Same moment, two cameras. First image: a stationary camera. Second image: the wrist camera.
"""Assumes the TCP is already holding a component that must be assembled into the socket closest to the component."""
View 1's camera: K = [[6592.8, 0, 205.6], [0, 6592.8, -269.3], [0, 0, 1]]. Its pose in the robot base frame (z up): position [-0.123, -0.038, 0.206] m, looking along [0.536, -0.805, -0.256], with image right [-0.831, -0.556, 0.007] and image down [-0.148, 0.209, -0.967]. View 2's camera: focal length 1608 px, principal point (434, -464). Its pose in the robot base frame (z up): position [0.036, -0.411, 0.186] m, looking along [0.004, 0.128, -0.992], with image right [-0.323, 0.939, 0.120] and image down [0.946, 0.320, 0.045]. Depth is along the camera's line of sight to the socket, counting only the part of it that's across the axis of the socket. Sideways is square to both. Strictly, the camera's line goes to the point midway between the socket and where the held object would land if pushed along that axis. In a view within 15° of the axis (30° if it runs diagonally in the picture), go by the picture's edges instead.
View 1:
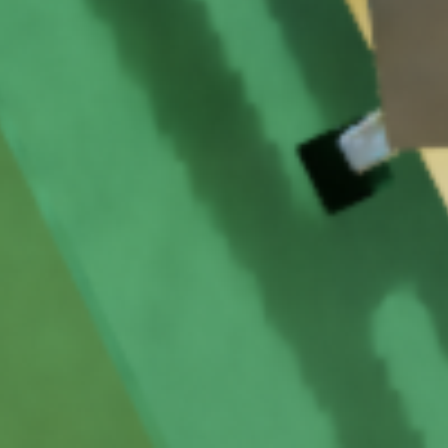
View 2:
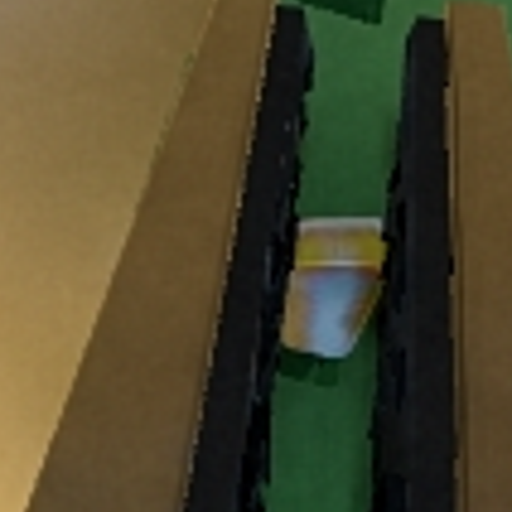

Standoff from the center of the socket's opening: 2.3 mm
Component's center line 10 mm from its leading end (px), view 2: (335, 273)
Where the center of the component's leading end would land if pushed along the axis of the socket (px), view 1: (328, 162)
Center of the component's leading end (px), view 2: (315, 340)
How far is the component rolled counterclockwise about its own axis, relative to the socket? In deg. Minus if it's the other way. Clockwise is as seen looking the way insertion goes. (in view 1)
+3
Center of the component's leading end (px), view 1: (354, 150)
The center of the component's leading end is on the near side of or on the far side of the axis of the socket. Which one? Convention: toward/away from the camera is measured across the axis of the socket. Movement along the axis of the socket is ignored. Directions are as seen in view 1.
Near side
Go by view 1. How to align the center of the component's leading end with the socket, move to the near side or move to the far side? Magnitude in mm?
1.6 mm to the far side
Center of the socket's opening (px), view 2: (287, 342)
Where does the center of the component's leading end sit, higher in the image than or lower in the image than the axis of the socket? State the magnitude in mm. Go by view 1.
0.6 mm higher
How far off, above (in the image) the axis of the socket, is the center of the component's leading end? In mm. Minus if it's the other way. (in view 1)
+0.6
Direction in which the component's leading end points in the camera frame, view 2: [-0.19, 0.77, 0.61]
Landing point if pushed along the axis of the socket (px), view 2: (306, 355)
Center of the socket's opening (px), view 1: (345, 165)
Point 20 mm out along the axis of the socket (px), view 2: (371, 193)
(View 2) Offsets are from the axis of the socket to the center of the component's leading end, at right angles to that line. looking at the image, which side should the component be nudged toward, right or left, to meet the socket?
left
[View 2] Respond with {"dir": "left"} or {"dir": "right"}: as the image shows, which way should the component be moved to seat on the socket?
{"dir": "left"}
